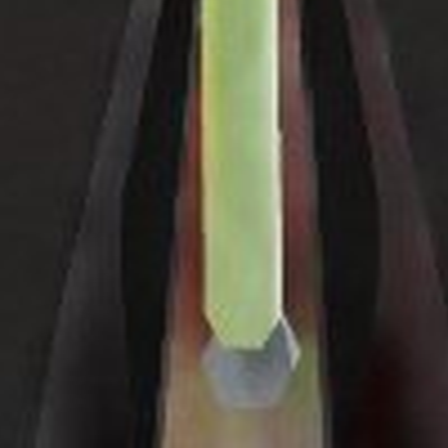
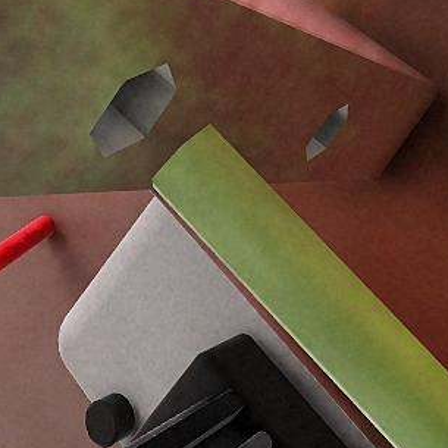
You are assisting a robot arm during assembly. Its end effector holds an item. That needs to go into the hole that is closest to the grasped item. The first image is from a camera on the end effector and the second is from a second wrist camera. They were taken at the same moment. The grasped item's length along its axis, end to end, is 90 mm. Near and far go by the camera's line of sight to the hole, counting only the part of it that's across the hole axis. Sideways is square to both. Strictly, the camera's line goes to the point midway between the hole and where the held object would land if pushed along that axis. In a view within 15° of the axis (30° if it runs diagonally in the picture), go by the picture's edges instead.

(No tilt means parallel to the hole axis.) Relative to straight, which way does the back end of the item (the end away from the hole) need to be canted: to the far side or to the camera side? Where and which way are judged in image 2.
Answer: Camera side
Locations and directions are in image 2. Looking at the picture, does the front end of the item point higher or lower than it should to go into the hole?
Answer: higher
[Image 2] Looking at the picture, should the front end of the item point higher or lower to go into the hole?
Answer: lower
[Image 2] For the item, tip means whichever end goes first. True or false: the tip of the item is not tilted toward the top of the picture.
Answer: False
